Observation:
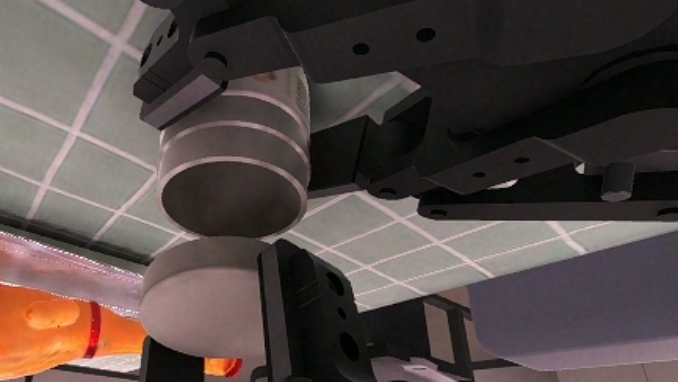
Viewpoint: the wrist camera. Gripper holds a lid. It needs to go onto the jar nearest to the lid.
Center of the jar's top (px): (230, 207)
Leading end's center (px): (225, 291)
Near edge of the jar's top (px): (234, 156)
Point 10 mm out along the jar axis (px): (229, 236)
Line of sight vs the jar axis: 57.1 degrees
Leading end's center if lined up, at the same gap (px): (227, 271)
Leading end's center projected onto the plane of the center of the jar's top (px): (229, 233)
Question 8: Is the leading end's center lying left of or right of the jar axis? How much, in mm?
0.1 mm left
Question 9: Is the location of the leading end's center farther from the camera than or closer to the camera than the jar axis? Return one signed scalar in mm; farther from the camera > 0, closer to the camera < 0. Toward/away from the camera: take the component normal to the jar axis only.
16.3
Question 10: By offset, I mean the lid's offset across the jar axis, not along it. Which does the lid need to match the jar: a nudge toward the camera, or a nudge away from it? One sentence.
It needs a nudge toward the camera.
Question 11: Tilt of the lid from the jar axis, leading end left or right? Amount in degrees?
2.7 degrees left
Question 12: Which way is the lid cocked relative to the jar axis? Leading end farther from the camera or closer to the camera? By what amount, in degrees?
14.4 degrees farther
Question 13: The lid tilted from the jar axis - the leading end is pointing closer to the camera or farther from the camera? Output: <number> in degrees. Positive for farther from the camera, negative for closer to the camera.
14.4
